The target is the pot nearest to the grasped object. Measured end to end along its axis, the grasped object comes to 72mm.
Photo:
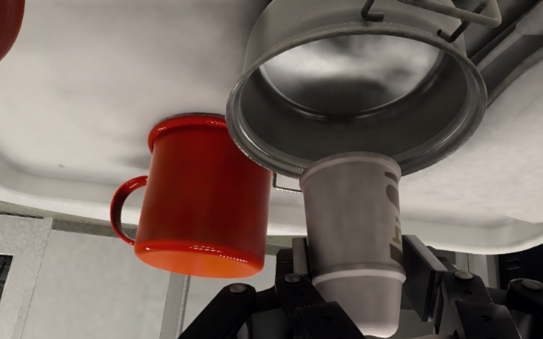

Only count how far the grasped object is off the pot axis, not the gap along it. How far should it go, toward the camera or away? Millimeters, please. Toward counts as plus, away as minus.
+25 mm
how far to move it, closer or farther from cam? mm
closer, 25 mm
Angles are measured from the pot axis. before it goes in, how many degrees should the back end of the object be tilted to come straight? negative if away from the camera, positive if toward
-2°
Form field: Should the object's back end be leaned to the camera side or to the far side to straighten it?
The back end should be leaned 2° to the far side.
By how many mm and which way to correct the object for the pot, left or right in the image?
2 mm left
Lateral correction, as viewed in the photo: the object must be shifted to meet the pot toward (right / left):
Left
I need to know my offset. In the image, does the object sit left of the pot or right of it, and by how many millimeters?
Right of it, 2 mm
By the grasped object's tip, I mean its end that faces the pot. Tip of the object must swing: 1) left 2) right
2
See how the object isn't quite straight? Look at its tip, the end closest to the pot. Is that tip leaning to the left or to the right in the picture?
Left
